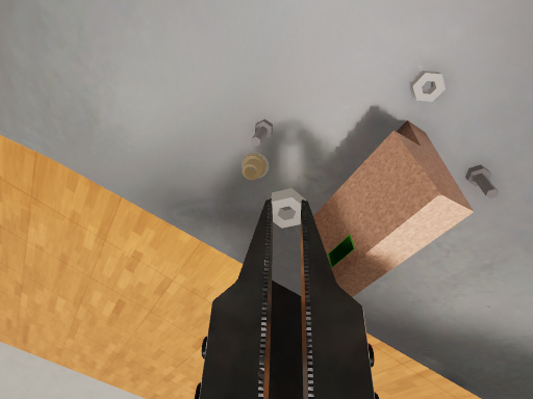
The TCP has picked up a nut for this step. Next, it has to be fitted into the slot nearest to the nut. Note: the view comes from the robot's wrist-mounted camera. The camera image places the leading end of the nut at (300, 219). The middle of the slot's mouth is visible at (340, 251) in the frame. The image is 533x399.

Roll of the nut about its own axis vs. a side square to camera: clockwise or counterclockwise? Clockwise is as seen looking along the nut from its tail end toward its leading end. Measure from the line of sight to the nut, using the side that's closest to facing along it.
clockwise
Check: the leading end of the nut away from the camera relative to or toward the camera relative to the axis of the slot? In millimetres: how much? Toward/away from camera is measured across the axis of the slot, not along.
toward, 4.9 mm
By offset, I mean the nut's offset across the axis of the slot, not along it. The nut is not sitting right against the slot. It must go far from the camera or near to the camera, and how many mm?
Far from the camera, by 4.9 mm.
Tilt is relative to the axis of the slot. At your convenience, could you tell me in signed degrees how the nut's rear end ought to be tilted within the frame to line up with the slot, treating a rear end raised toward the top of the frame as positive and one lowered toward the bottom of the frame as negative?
-15°
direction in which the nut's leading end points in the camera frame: [0.74, 0.57, 0.36]
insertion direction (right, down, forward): [0.87, 0.33, 0.37]
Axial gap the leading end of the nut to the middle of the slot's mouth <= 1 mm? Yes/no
no
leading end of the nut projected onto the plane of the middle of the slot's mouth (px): (354, 239)
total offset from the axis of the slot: 7.8 mm
